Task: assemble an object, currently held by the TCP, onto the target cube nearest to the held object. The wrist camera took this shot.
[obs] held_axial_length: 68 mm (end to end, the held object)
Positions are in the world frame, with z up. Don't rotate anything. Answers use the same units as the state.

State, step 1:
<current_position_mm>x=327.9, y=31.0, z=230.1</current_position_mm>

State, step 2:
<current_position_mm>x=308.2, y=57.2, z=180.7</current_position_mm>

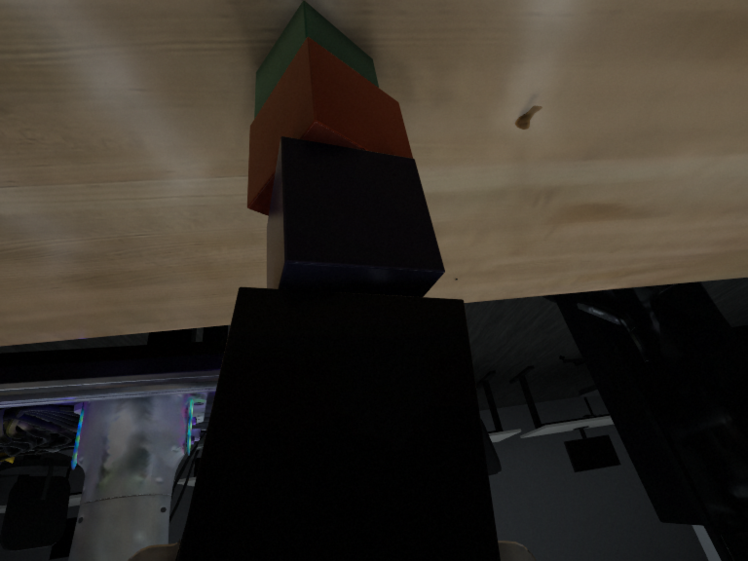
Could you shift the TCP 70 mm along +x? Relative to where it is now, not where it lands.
x=70.0, y=0.0, z=0.0
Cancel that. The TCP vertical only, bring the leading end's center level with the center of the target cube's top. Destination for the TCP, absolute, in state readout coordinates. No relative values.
x=308.2, y=57.2, z=174.9
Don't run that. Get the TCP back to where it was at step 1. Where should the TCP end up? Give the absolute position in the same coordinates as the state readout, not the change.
x=327.9, y=31.0, z=230.1
